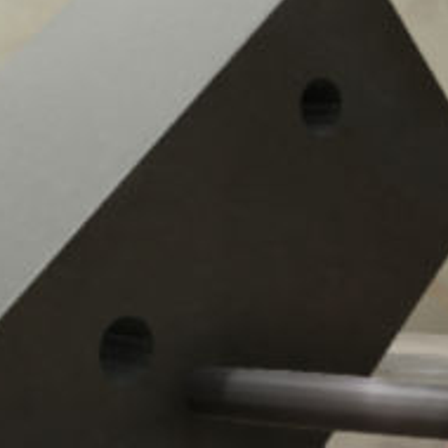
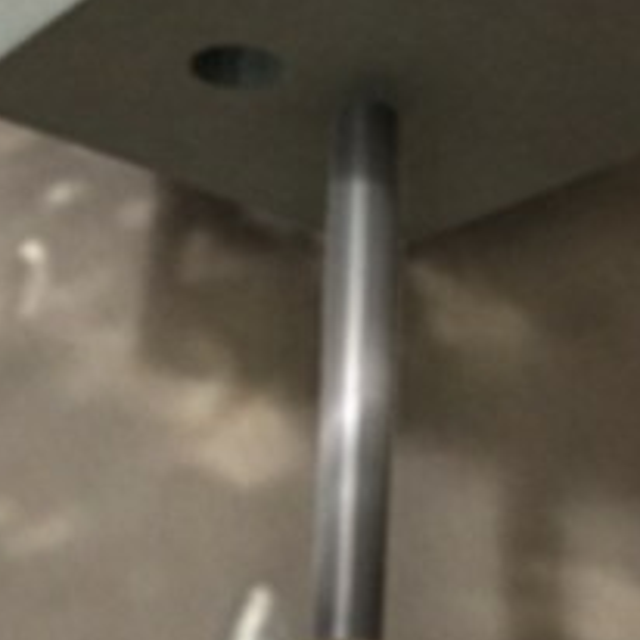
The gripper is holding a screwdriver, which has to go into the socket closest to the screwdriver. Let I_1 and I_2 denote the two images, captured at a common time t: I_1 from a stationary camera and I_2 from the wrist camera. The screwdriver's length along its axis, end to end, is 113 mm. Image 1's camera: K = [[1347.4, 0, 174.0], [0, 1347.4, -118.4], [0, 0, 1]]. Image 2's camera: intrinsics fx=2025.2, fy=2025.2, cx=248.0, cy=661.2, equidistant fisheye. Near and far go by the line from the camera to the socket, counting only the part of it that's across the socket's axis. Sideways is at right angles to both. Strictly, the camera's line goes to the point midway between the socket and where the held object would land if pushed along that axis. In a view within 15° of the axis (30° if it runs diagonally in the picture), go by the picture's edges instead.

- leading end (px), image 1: (194, 391)
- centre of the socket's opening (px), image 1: (126, 349)
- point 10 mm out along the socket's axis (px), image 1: (194, 364)
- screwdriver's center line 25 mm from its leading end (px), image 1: (399, 408)
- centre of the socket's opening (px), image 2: (237, 67)
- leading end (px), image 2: (367, 107)
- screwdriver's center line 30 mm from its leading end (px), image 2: (357, 534)
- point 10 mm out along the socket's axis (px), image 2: (222, 207)
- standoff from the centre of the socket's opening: 0.8 mm
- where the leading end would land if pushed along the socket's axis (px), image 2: (367, 96)
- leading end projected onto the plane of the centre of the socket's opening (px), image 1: (189, 389)

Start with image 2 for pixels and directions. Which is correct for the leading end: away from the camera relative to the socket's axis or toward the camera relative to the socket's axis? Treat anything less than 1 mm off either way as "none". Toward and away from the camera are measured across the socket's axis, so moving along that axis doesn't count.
away

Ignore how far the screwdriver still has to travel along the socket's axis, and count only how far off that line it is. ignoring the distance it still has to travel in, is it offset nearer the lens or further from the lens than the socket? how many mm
further from the lens, 2.4 mm

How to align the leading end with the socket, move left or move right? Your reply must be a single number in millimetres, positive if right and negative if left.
-8.7

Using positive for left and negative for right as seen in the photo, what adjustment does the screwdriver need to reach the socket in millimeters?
+8.7 mm

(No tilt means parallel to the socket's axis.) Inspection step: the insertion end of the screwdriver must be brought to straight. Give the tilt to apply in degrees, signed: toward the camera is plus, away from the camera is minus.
6°

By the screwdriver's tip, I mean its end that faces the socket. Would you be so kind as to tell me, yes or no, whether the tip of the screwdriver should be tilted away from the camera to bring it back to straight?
No
